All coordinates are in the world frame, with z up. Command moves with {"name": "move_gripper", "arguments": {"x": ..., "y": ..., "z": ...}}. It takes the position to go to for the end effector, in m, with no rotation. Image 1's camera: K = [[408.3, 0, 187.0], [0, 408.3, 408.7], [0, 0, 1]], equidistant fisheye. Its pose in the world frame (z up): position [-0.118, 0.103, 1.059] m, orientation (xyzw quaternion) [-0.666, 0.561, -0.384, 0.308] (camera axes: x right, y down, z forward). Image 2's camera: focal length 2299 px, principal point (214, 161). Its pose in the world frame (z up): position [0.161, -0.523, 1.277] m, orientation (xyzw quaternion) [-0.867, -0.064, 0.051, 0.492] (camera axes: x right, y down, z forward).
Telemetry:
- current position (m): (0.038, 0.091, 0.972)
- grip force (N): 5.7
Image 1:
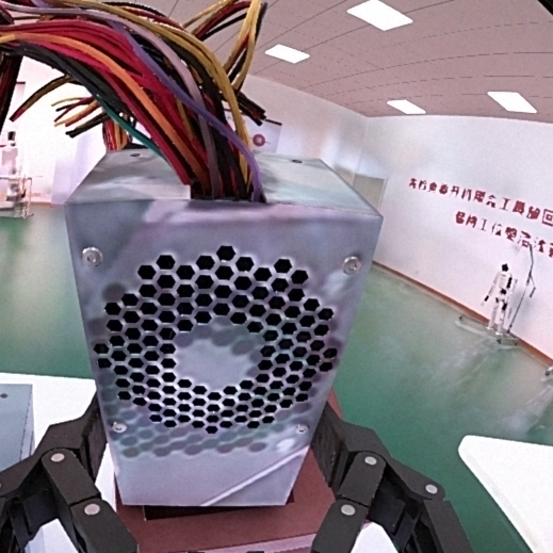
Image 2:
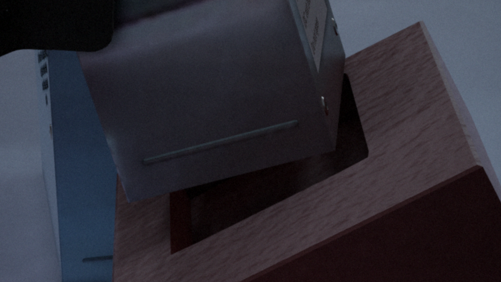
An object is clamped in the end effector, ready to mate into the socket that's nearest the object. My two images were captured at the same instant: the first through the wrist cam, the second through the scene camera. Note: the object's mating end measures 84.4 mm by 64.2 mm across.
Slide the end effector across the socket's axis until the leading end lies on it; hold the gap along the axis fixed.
{"name": "move_gripper", "arguments": {"x": 0.041, "y": 0.085, "z": 0.974}}

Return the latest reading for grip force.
5.7 N
